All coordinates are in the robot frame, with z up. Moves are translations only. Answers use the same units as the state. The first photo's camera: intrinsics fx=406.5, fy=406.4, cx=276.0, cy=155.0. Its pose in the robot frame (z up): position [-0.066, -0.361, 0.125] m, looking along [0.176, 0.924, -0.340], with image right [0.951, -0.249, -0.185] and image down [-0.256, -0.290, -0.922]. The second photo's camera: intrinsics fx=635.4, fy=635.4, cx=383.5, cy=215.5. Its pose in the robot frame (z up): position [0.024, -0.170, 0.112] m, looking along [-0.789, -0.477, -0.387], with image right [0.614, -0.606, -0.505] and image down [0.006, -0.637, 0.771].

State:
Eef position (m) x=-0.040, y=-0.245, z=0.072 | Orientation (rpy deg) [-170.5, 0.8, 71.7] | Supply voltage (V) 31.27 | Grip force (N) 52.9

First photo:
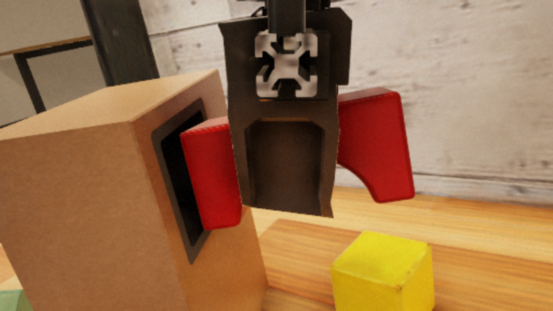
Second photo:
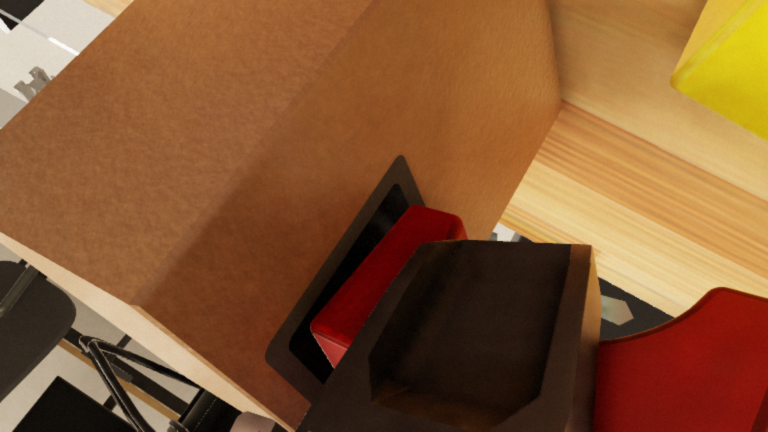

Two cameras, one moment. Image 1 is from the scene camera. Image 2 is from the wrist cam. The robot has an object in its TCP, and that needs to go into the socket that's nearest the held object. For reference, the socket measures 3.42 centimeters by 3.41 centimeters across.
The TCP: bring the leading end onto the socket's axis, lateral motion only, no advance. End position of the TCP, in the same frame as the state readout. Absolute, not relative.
x=-0.040, y=-0.245, z=0.072
